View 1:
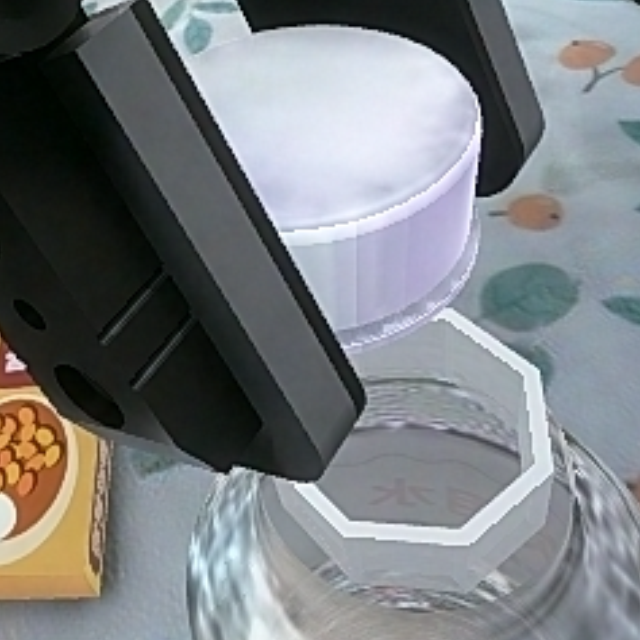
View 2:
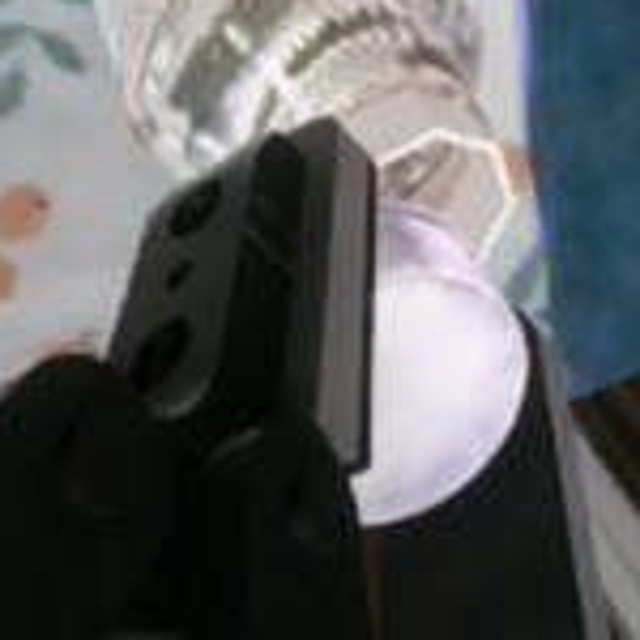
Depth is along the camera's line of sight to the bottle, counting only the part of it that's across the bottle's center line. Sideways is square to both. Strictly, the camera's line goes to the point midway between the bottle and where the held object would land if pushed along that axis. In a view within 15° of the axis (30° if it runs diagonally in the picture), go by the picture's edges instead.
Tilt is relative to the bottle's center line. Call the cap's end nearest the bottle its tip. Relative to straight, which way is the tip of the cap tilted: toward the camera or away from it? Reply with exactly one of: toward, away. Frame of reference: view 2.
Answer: away
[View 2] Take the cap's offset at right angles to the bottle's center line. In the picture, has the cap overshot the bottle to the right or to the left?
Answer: It has overshot to the left.
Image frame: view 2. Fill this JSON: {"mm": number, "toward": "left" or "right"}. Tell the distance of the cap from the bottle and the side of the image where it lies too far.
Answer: {"mm": 14.0, "toward": "left"}
